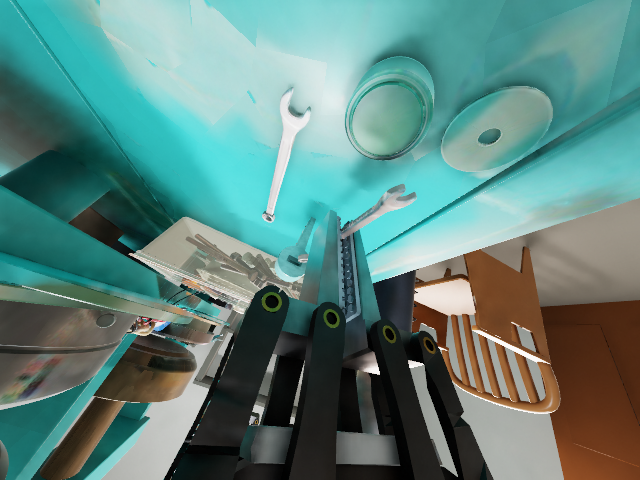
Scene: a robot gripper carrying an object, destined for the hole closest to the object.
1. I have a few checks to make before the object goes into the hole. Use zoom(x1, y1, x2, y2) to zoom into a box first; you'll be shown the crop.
zoom(250, 210, 350, 310)
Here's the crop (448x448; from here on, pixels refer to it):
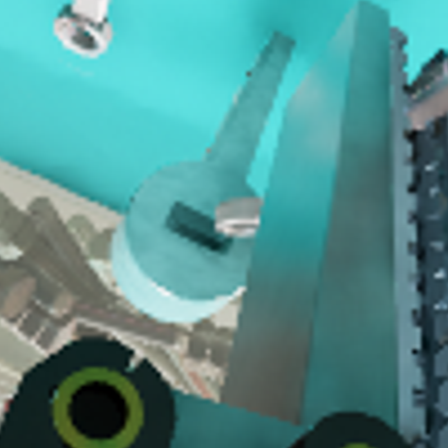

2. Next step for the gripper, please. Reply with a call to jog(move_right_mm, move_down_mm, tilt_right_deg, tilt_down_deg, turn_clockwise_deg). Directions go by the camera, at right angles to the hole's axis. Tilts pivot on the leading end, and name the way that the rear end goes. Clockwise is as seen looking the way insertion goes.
jog(-6.9, 1.4, -4, -3, 25)

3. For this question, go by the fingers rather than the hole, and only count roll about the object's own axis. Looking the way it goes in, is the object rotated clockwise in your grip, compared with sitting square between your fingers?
No

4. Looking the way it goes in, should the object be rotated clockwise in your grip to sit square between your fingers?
Yes

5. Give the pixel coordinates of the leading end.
[236, 223]

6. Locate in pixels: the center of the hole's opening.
[200, 228]

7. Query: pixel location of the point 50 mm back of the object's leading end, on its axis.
[352, 146]

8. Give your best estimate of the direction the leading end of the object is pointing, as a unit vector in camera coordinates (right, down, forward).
[-0.41, 0.32, 0.85]

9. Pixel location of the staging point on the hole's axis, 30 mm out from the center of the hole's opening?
[243, 175]

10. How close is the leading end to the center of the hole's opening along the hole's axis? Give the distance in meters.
0.0013 m

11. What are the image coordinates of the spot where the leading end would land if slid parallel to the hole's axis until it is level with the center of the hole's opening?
[234, 225]

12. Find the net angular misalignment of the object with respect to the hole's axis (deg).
5°
